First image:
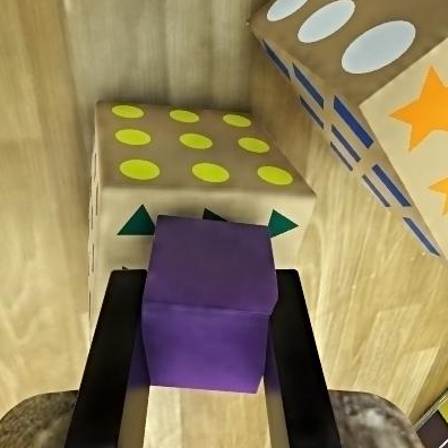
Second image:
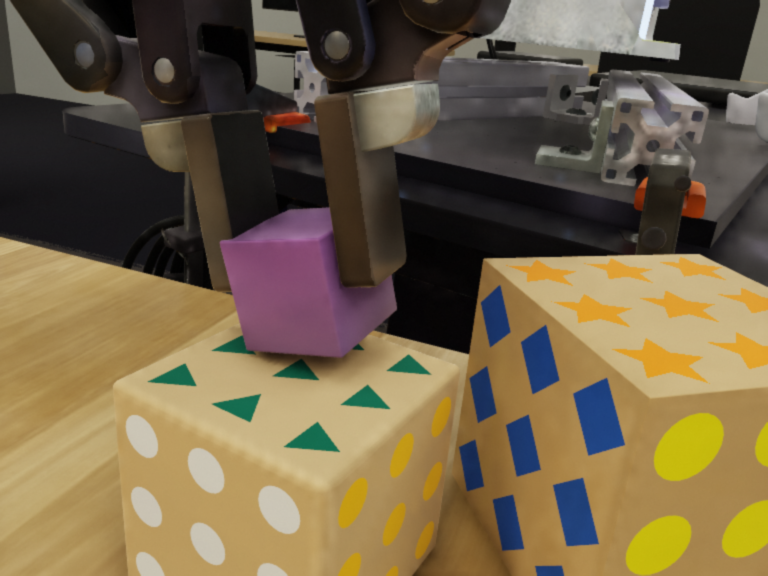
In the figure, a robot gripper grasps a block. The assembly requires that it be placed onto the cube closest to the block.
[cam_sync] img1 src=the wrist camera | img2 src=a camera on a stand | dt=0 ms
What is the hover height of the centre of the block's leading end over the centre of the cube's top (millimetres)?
5.3
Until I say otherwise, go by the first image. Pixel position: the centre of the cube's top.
(200, 279)
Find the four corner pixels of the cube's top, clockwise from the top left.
(101, 190), (320, 196), (268, 341), (89, 354)
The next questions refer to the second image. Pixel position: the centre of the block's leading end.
(324, 330)
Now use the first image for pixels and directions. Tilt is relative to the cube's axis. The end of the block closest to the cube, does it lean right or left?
It leans right.
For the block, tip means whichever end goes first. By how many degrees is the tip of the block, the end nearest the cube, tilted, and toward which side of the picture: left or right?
14.4° to the right
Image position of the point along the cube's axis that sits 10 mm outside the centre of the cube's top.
(209, 308)
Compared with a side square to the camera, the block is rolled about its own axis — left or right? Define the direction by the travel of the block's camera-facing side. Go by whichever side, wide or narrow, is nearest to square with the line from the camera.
Right
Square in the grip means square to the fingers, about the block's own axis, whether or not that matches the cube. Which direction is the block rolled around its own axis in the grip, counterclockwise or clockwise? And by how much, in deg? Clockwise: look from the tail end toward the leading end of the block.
7.9° clockwise
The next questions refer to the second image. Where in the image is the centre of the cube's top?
(297, 371)
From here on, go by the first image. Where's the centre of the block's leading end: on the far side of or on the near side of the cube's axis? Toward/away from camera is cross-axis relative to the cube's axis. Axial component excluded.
Near side
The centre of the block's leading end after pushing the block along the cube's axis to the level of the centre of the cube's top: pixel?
(202, 246)
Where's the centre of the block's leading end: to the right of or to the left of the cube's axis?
Right
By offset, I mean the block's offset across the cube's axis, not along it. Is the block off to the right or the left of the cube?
It's off to the right.
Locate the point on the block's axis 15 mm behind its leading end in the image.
(205, 310)
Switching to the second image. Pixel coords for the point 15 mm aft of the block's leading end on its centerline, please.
(311, 267)
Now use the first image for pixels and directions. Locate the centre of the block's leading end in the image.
(207, 260)
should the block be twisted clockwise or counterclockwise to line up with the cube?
clockwise
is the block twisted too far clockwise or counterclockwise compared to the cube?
counterclockwise
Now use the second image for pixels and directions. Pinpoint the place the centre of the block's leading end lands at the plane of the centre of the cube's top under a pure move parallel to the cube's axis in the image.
(323, 350)
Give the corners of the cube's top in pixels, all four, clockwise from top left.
(109, 379), (281, 300), (462, 364), (324, 486)
